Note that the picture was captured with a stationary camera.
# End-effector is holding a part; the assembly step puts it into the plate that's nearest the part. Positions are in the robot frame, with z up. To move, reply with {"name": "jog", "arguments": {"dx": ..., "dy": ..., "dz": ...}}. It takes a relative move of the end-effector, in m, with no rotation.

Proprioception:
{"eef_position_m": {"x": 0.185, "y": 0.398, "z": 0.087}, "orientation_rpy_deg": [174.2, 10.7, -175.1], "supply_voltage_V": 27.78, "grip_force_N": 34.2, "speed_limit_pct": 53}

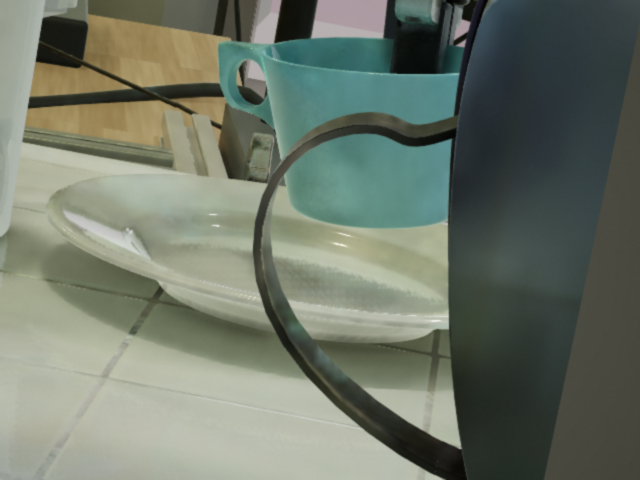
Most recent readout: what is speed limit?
53%
